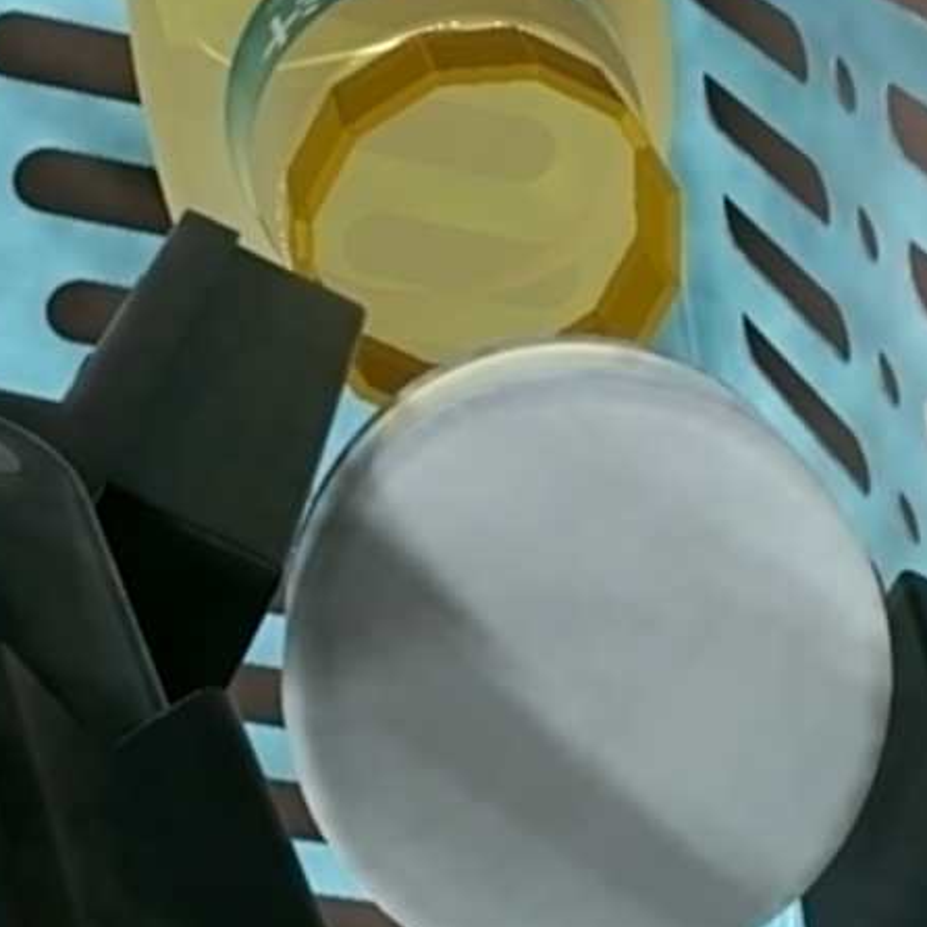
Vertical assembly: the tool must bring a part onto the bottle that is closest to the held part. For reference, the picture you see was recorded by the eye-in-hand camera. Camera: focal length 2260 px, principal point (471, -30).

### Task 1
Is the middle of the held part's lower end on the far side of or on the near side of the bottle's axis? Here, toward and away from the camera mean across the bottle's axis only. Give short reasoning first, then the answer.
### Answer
Leading end at (567, 615), bottle at (492, 253)
Gap along the axis ≈ 34.7 mm
Pushed straight on, it lands at (493, 408)
Its miss has a component of 144.3 px to the far side
Scale that way ≈ 11.07 px/mm
Offset = 144.3 / 11.07 = 13.0 mm
Answer: far side
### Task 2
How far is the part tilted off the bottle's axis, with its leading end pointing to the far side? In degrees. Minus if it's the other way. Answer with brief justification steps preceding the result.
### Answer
If it were straight, the part would be seen about 31° from end-on
It's seen about 14° from end-on
Its back end leans 31 - 14 = 17° to the near side, so its leading end points to the far side
Answer: 17
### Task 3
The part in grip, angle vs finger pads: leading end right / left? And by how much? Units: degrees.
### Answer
0°
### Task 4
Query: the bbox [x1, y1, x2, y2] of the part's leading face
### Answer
[285, 333, 846, 901]
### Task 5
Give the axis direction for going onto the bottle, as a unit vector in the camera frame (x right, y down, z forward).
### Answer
[-0.14, -0.23, 0.96]
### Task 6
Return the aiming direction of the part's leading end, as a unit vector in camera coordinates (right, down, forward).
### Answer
[-0.04, 0.04, 1.00]
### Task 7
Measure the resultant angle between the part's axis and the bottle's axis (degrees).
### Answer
17°
